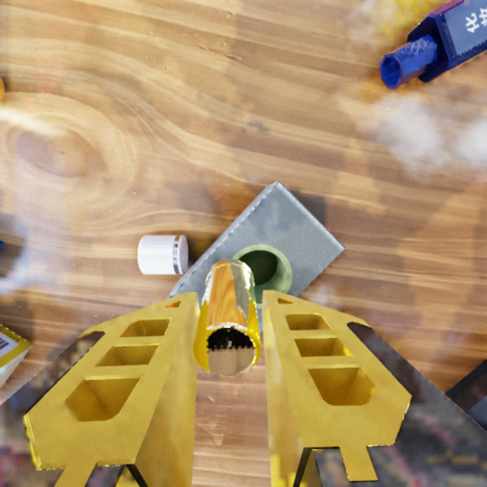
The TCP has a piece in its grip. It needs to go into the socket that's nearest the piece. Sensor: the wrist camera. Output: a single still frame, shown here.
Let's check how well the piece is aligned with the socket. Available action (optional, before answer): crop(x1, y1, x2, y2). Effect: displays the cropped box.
crop(150, 200, 320, 370)
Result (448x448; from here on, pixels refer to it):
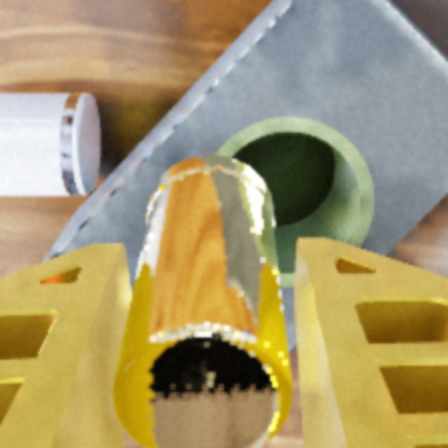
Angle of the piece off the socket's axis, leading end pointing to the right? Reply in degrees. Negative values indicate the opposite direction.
+3
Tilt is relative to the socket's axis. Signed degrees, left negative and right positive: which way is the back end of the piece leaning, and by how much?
-3°
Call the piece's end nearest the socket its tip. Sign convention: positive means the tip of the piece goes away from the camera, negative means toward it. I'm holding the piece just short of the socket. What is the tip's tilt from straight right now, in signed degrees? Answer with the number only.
-13
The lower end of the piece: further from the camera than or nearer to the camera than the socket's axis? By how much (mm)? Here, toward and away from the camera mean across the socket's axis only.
nearer, 2.5 mm
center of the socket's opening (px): [287, 203]
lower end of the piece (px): [211, 211]
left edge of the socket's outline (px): [214, 216]
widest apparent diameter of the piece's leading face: 124 px
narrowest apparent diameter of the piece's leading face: 107 px
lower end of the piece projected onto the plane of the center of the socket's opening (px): [211, 203]
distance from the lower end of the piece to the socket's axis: 13.5 mm
